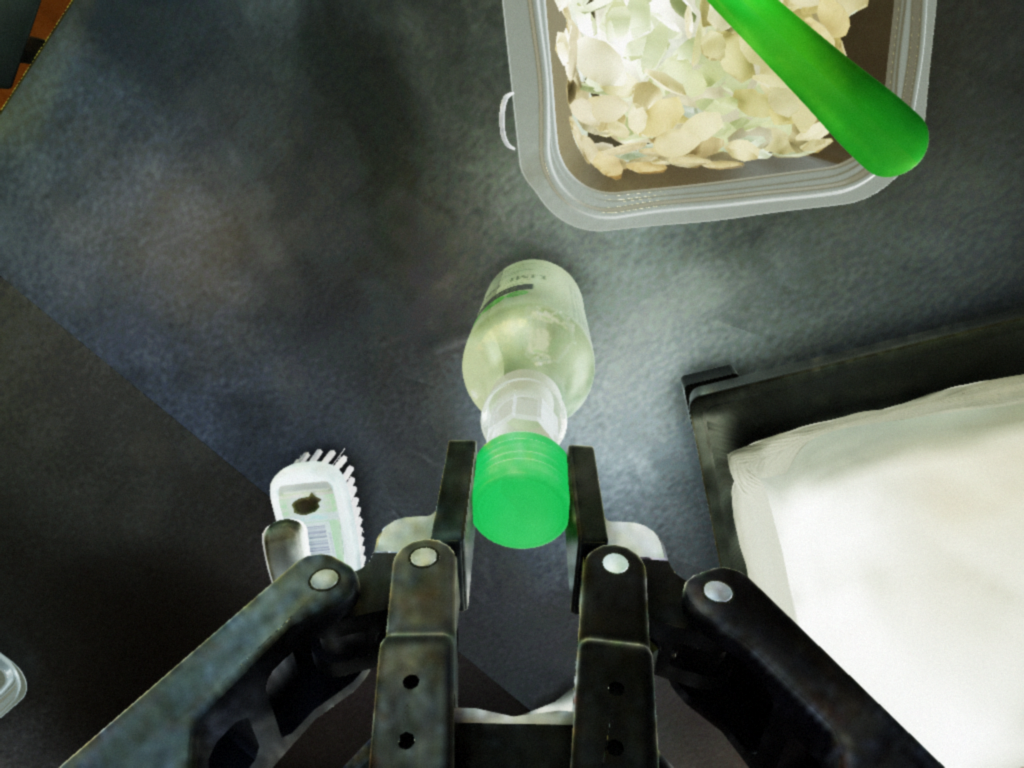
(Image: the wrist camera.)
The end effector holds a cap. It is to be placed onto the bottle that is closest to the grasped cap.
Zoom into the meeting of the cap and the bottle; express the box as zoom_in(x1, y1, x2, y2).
zoom_in(400, 380, 590, 570)
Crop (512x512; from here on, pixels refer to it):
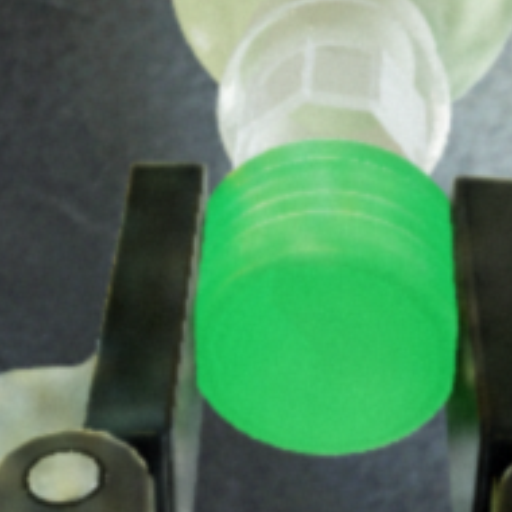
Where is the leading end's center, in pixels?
[330, 235]
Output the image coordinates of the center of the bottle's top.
[327, 180]
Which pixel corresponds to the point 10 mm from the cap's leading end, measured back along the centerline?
[326, 301]
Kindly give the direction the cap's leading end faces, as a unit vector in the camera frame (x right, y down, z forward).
[0.05, -0.50, 0.86]
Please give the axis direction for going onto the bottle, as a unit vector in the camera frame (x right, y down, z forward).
[0.05, -0.34, 0.94]
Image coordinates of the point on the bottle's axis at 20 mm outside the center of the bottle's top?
[319, 278]
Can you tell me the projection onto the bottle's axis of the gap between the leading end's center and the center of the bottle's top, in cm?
0.49
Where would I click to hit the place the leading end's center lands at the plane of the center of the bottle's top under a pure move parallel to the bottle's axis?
[332, 213]
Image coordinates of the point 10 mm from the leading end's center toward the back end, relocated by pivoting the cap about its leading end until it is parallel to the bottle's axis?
[326, 285]
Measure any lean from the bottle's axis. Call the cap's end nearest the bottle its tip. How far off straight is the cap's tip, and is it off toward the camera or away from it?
10°, toward the camera
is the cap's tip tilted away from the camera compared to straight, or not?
no
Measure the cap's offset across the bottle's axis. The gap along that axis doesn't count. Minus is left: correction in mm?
-0.7 mm
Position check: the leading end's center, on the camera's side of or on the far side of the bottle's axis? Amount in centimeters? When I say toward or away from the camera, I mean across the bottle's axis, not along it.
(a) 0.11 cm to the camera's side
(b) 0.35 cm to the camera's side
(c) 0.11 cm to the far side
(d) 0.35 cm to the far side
d
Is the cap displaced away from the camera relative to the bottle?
Yes
